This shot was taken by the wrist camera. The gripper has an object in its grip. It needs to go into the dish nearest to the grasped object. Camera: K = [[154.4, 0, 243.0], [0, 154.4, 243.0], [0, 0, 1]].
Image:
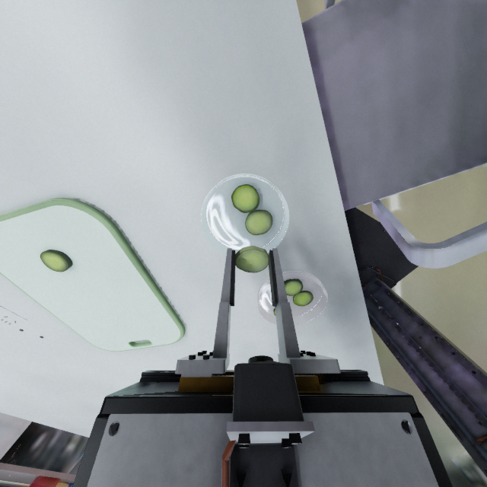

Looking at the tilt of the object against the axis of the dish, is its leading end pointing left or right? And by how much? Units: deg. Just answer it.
0°

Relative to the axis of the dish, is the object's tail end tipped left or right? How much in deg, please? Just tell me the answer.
0°

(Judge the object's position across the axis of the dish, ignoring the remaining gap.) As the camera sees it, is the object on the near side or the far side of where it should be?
the far side

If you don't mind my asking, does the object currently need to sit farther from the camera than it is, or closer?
closer

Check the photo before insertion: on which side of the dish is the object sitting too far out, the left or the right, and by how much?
The right, 5.3 mm

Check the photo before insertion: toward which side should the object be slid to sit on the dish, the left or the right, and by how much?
The left, 5.3 mm

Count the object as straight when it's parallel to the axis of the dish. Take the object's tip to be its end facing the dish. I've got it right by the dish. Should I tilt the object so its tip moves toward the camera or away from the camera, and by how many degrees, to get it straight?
Tip away from the camera, 10°

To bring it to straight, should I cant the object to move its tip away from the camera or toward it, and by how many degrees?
Tip away from the camera, 10°

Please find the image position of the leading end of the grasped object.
(251, 257)

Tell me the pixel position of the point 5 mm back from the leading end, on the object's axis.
(251, 261)

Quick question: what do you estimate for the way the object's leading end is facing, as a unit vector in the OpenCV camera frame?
[-0.01, -0.62, 0.79]

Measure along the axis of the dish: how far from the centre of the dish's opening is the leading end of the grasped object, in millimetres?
Unclear from this far: probably 25 to 44 mm. A closer look would settle it.

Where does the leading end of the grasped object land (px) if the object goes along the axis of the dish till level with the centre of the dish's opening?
(250, 240)

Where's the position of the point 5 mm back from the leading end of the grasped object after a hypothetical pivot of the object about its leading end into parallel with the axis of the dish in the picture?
(251, 260)
